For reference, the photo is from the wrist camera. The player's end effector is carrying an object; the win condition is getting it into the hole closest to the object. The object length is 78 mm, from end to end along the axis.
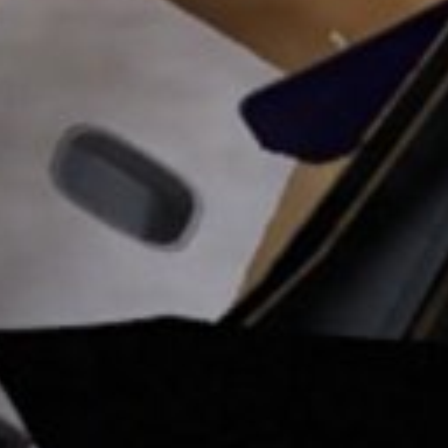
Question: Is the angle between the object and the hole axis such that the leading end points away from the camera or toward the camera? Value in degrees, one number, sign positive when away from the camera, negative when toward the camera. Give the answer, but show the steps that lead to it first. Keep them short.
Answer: If it were straight, the object would be seen about 25° from end-on
It's seen about 35° from end-on
Its tail end leans 35 - 25 = 10° away from the camera, so its leading end points toward the camera
Answer: -10
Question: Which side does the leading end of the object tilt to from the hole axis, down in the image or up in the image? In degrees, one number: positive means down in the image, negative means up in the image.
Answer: 3
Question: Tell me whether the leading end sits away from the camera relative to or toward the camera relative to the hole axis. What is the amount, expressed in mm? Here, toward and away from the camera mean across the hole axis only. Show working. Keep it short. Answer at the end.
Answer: Leading end at x=270, y=138, hole at x=127, y=188
Gap along the axis ≈ 33.8 mm
Pushed straight in, it lands at x=151, y=183
Its miss has a component of 23.7 px away from the camera
Scale that way ≈ 8.27 px/mm
Offset = 23.7 / 8.27 = 2.9 mm
Answer: away, 2.9 mm
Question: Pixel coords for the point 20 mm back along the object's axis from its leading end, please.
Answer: x=387, y=83
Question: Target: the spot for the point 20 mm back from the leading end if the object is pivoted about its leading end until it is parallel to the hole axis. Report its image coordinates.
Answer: x=361, y=104
